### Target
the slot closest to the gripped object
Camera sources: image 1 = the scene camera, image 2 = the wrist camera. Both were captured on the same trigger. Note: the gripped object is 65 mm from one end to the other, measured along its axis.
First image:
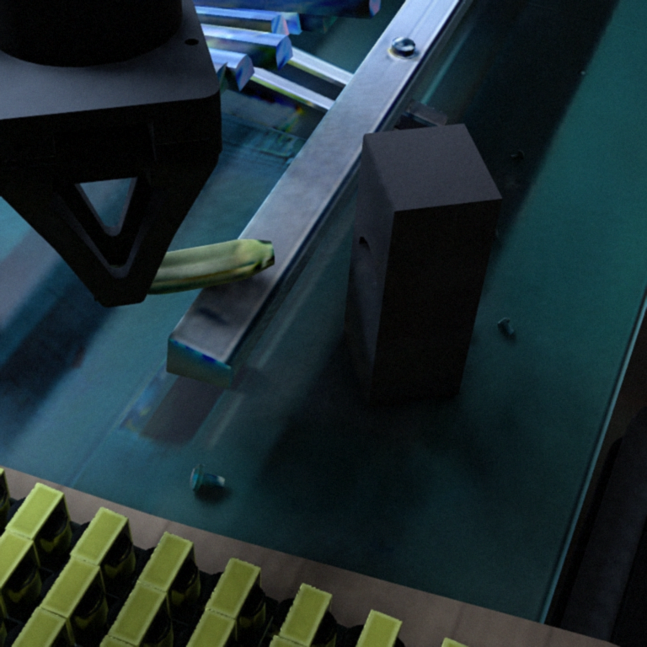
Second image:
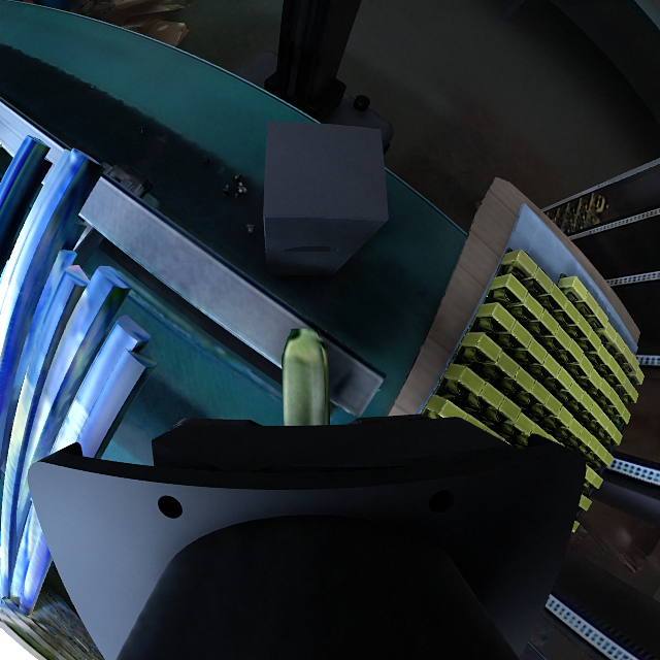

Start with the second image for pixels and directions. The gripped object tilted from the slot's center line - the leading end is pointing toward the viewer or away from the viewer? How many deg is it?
6° toward
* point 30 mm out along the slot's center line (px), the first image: (287, 266)
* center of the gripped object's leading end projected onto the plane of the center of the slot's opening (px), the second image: (303, 246)
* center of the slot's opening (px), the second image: (312, 249)
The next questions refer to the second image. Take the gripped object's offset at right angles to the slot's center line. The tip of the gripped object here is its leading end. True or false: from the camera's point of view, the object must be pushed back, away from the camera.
True
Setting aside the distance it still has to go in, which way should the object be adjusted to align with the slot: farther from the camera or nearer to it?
Farther
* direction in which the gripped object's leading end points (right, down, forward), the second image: [0.00, -1.00, -0.08]
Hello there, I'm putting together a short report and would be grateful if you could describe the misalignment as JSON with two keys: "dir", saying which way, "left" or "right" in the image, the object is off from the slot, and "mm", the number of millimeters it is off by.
{"dir": "left", "mm": 4}
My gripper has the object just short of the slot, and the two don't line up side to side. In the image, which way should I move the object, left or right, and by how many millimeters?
Right, 4 mm
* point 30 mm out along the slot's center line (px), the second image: (313, 318)
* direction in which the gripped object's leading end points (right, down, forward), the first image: [0.97, -0.20, 0.12]
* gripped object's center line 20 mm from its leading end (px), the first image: (218, 260)
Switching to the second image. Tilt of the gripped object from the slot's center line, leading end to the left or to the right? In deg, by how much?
1° right
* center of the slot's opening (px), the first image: (368, 256)
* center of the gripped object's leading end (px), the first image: (273, 250)
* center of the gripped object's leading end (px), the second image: (304, 328)
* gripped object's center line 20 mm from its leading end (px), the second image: (305, 376)
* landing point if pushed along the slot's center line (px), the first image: (366, 238)
